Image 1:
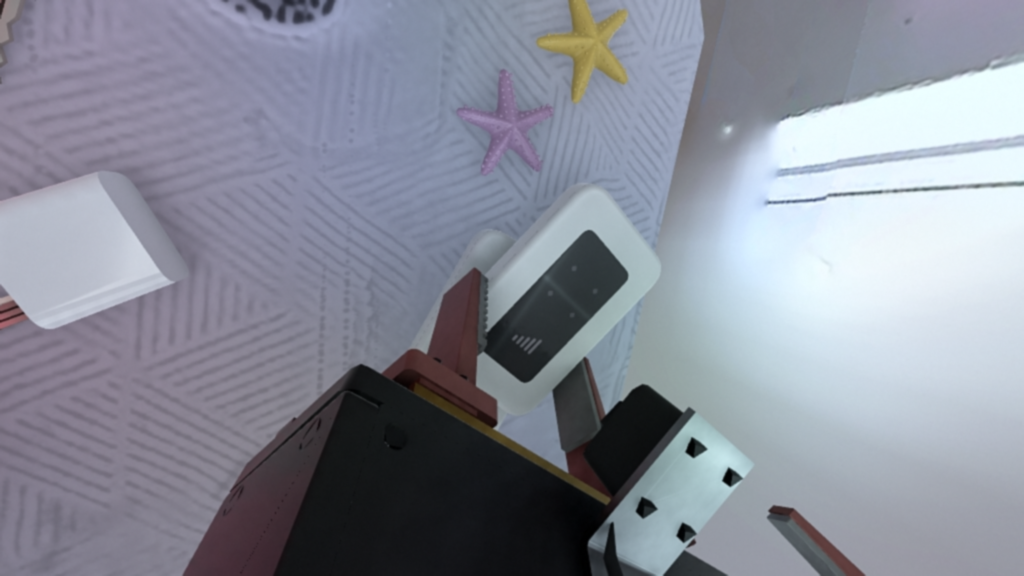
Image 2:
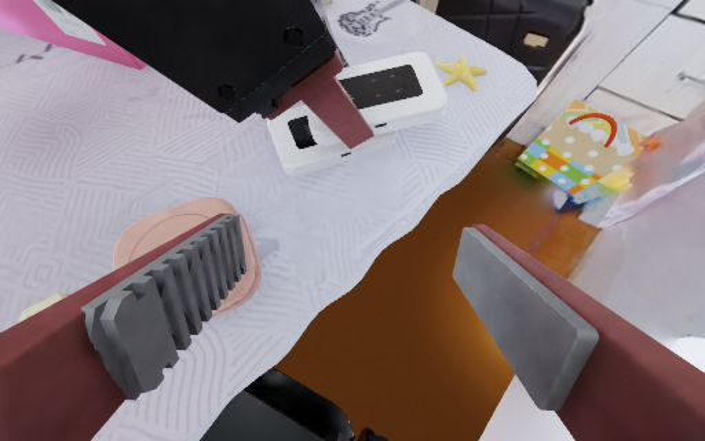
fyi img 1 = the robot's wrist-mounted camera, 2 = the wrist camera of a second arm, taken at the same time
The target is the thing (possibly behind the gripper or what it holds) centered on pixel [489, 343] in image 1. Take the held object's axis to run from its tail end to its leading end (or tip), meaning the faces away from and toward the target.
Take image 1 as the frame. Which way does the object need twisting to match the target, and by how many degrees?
Counterclockwise, 12°
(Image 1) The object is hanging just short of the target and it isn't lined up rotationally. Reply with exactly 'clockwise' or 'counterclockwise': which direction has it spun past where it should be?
clockwise
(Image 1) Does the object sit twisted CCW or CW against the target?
It sits twisted 12° CW.
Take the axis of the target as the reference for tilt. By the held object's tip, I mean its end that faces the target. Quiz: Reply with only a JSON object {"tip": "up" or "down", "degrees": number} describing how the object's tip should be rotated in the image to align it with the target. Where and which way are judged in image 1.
{"tip": "down", "degrees": 6}
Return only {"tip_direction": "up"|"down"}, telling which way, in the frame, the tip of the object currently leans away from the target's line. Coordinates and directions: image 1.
{"tip_direction": "up"}
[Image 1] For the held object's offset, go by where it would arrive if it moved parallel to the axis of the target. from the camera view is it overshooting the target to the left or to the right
to the right
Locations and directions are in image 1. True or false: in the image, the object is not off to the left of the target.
True
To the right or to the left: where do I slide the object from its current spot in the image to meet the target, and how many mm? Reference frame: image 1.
To the left, 22.0 mm
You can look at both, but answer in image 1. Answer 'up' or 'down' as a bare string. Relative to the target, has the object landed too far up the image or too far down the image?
up
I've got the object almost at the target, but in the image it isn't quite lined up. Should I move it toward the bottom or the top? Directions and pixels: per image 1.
bottom
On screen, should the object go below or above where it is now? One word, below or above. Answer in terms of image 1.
below
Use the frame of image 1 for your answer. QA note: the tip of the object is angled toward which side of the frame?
Right
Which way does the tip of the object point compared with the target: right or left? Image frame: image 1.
Right
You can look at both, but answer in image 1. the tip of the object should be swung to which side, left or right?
left
